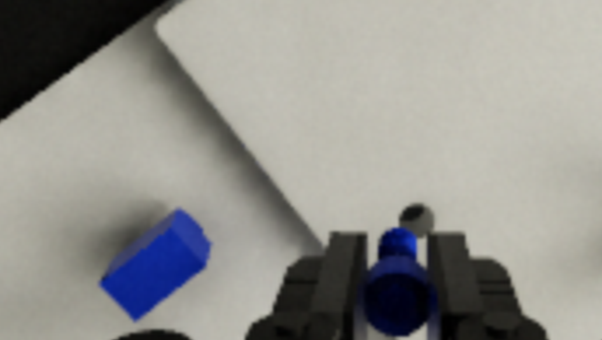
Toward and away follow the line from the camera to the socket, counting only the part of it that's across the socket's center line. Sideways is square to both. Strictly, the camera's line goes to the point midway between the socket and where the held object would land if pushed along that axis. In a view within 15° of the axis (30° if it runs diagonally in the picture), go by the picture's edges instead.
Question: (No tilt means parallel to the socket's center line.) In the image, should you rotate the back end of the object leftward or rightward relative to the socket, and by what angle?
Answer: Rightward, 8.0°
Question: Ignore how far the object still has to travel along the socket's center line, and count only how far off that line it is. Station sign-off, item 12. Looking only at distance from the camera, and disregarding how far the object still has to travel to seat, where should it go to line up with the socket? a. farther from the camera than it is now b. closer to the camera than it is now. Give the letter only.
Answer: a
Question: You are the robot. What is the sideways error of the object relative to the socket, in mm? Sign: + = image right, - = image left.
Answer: -6.2 mm
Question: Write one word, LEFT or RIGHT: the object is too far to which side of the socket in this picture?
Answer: LEFT
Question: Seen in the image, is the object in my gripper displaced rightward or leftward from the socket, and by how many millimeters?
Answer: Leftward, 6.2 mm
